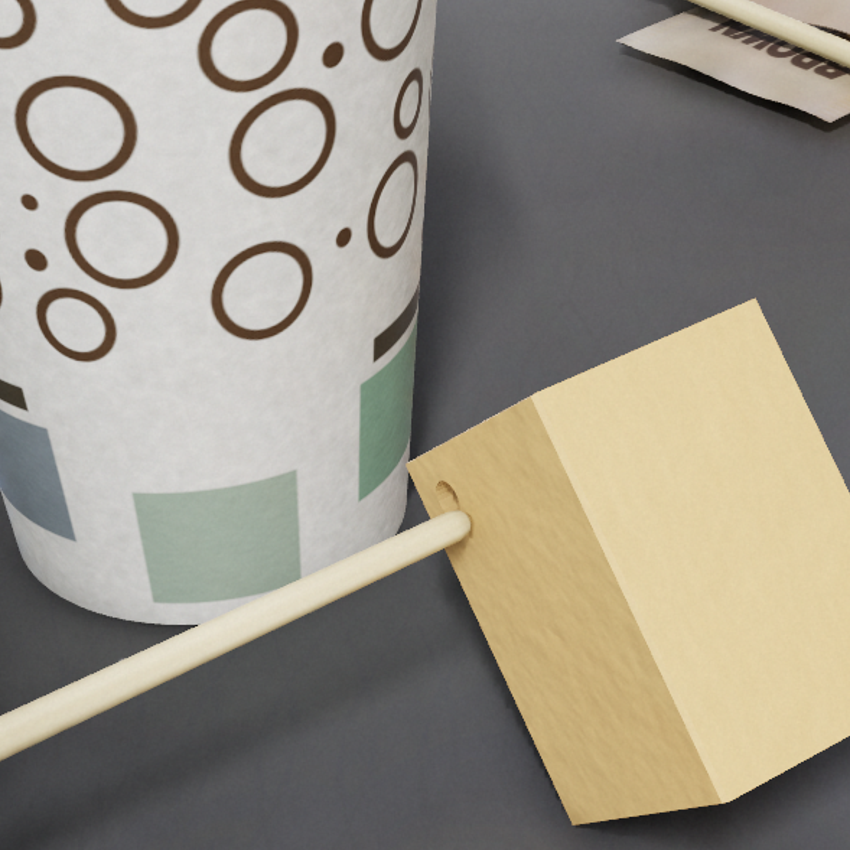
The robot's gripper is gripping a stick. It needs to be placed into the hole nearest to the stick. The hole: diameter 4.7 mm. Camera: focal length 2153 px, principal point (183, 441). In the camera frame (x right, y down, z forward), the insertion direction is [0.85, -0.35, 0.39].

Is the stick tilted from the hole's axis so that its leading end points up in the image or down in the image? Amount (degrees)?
Up, 1°
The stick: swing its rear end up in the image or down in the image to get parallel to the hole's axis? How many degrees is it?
Up, 1°
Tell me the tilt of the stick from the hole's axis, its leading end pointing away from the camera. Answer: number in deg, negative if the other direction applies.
-2
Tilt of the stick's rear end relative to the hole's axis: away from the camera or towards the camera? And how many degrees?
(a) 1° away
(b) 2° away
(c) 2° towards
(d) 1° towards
b
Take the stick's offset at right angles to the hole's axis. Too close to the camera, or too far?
Too close.
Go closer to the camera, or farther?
Farther.
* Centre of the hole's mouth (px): (448, 499)
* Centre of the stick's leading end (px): (466, 520)
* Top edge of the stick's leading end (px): (459, 506)
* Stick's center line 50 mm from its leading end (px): (99, 692)
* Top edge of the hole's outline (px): (439, 481)
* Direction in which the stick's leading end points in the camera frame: [0.86, -0.37, 0.36]
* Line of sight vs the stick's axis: 63°
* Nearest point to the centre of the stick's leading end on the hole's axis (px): (446, 500)
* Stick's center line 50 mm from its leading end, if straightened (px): (101, 686)
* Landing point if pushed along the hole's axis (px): (468, 519)
